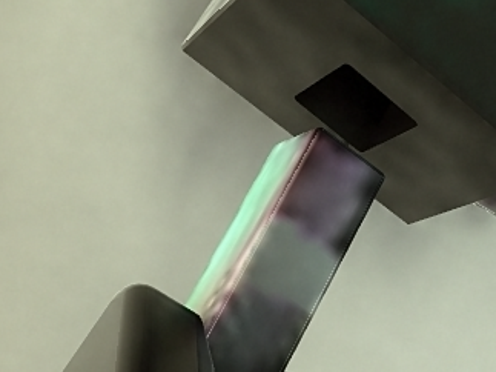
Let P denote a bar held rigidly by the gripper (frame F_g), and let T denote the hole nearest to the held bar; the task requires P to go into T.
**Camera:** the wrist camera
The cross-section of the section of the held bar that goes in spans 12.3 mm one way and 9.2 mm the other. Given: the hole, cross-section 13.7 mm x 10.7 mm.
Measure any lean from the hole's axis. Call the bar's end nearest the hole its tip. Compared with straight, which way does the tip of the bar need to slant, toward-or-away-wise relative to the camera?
Away from the camera

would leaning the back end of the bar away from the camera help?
no

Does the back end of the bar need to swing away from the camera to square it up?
No

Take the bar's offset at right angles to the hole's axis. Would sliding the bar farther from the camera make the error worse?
No

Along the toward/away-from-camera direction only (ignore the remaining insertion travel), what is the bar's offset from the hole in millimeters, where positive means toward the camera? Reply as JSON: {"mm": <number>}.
{"mm": 4}

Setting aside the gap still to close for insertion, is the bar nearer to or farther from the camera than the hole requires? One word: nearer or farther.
nearer
